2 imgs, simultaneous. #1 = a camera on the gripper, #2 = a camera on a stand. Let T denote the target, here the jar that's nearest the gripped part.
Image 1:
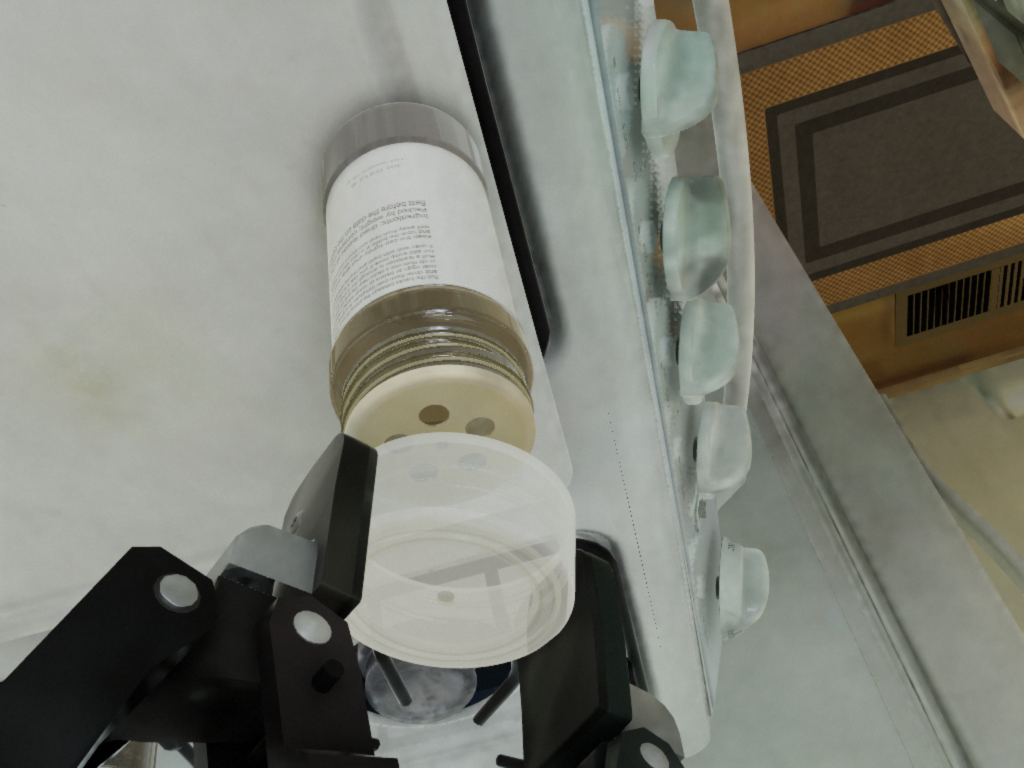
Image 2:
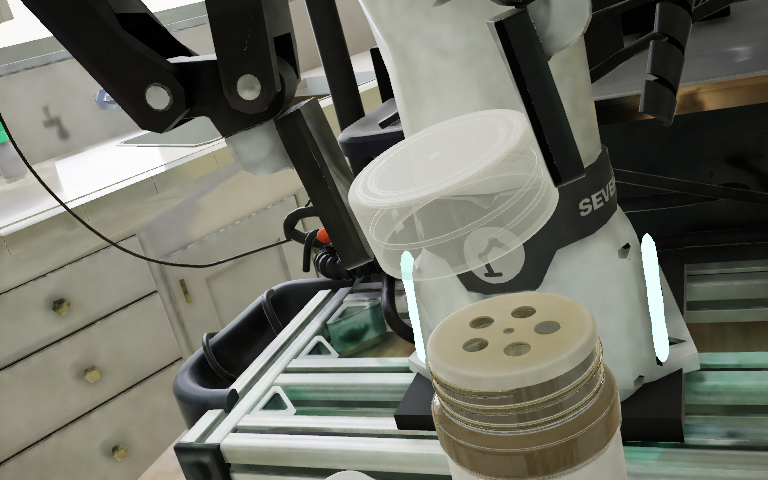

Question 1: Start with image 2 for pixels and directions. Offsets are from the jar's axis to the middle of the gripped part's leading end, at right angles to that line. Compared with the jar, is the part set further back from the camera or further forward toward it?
Further back

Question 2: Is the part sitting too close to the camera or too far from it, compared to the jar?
Too far

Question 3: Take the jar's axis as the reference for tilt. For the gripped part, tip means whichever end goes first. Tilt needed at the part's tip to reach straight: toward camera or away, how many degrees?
Toward, 6°

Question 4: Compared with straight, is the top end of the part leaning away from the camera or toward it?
Toward

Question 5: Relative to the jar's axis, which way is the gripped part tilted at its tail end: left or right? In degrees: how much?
left, 10 degrees

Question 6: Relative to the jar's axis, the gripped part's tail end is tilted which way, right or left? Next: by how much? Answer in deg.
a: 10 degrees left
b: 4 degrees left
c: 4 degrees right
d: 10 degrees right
a

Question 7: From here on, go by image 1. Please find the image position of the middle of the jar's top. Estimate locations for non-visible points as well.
(441, 445)

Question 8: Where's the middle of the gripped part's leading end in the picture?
(454, 517)

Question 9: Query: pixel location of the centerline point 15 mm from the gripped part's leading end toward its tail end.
(447, 584)

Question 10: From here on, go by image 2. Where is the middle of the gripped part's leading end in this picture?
(465, 223)

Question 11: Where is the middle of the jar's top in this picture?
(508, 330)

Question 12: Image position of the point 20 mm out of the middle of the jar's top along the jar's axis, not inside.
(491, 252)

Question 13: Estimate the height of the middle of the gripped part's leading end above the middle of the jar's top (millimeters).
25.7 mm

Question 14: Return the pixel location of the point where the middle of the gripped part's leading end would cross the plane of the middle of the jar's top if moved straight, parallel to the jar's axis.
(487, 320)

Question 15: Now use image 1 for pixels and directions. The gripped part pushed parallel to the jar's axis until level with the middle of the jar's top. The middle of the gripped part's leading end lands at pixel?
(440, 418)
